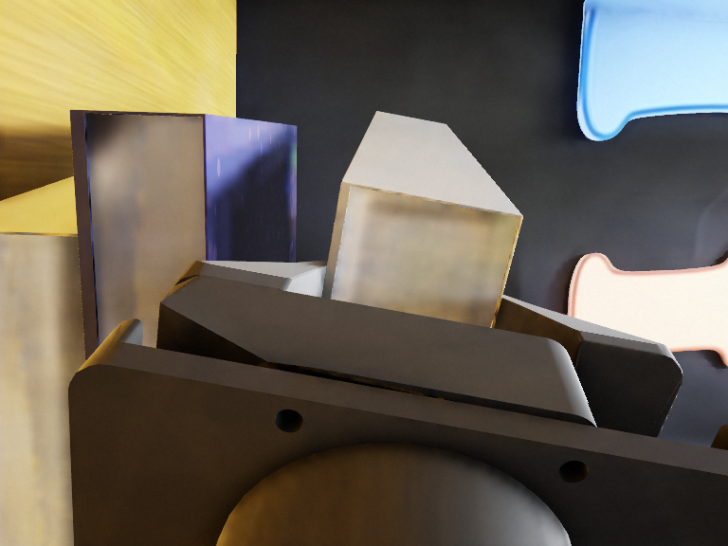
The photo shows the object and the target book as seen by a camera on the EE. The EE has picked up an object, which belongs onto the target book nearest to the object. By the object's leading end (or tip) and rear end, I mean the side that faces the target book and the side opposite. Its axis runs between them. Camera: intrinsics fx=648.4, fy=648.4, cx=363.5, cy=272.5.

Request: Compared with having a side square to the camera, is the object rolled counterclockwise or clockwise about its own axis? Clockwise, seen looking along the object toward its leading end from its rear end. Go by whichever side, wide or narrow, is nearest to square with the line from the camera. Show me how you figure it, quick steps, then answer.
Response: Across its leading end, its midline runs from [307, 460] to [366, 130]
Square to the camera, that would run from [300, 488] to [367, 136]
So it's rolled about 22° counterclockwise
Final answer: counterclockwise
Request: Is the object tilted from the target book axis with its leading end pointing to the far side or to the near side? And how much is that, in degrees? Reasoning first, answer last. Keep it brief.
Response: If it were straight, the object would be seen about 89° from end-on
It's seen about 88° from end-on
Its rear end leans 89 - 88 = 1° to the near side, so its leading end points to the far side
Final answer: far side, 1°
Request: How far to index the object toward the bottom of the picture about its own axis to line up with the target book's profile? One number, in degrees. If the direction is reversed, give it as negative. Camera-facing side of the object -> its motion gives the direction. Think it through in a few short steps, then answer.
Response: Across its leading end, its midline runs from [307, 460] to [366, 130]
Matched to the target book, that would run from [305, 469] to [367, 129]
So it's rolled about 6° toward the bottom of the picture
Final answer: -6
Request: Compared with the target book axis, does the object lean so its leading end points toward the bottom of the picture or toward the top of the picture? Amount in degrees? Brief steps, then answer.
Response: Leading end at [334, 309]
10 mm back along its center line: [354, 313]
If it were straight, that would be at [355, 310]
The difference has a component of 3.4 px toward the bottom of the picture
At about 2.09 px/mm, that's 3.4 / 2.09 = 1.6 mm
Its rear end leans asin(1.6 / 10) = 9° that way, so its leading end points toward the top of the picture
Final answer: up, 9°
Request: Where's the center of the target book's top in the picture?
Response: [272, 314]
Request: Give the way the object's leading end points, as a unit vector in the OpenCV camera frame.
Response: [-0.98, -0.19, -0.01]
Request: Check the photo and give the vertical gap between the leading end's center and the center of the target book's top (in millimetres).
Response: 29.7 mm
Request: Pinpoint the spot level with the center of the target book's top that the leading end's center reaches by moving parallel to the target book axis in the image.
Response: [272, 308]
